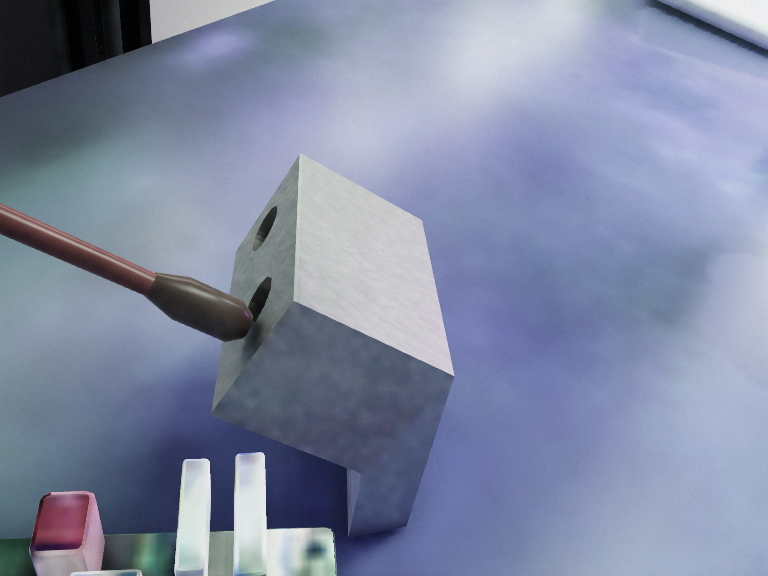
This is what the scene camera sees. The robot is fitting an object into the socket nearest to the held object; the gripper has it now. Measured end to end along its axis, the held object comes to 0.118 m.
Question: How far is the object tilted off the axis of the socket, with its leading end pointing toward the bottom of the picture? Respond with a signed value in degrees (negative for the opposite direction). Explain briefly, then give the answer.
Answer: Leading end at [246, 326]
30 mm back along its center line: [98, 261]
If it were straight, that would be at [98, 261]
The difference has a component of 0.5 px toward the bottom of the picture
At about 5.58 px/mm, that's 0.5 / 5.58 = 0.1 mm
Its rear end leans asin(0.1 / 30) = 0° that way
Answer: 0

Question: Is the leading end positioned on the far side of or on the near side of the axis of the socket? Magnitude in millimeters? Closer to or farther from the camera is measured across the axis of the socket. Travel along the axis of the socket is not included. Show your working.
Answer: Leading end at [246, 326], socket at [257, 303]
Gap along the axis ≈ 1.3 mm
Pushed straight in, it lands at [252, 329]
Its miss has a component of 7.3 px to the near side
Scale that way ≈ 1.26 px/mm
Offset = 7.3 / 1.26 = 5.8 mm
Answer: 5.8 mm to the near side

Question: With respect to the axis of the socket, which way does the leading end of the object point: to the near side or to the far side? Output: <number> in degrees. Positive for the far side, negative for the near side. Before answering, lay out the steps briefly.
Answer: If it were straight, the object would be seen about 76° from end-on
It's seen about 75° from end-on
Its rear end leans 76 - 75 = 1° to the near side, so its leading end points to the far side
Answer: 1
